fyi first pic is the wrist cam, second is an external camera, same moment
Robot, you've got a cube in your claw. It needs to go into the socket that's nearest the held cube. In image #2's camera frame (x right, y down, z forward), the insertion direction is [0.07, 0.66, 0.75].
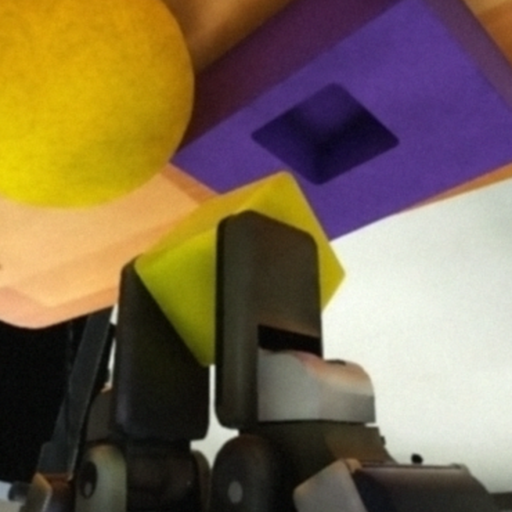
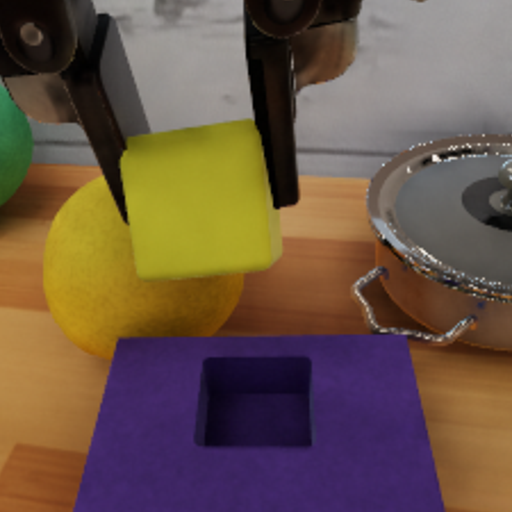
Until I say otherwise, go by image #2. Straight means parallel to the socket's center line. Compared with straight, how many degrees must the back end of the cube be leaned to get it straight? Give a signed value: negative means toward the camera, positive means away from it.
-33°

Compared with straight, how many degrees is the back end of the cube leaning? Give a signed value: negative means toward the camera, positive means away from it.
+33°

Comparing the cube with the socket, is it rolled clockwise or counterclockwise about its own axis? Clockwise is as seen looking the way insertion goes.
clockwise

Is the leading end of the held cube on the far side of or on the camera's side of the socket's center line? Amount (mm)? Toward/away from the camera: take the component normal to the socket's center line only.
far side, 11.6 mm

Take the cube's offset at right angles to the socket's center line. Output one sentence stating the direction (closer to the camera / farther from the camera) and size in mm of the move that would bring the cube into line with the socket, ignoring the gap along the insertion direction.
Move it 11.6 mm closer to the camera.

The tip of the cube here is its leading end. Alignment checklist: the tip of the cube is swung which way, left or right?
right
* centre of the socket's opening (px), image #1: [325, 139]
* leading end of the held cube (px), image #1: [273, 236]
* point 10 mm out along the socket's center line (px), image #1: [325, 167]
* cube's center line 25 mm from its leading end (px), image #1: [219, 297]
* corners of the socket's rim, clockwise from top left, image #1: [247, 135], [335, 79], [403, 143], [316, 187]
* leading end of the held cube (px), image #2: [216, 270]
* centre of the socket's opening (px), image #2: [255, 398]
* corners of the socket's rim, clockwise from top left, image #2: [203, 357], [311, 356], [316, 447], [192, 446]
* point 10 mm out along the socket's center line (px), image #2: [254, 373]
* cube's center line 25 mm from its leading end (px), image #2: [202, 156]
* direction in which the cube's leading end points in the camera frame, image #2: [0.11, 0.96, 0.26]
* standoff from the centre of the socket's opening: 34.0 mm
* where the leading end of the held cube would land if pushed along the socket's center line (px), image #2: [227, 368]
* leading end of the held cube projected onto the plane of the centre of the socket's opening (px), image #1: [276, 132]
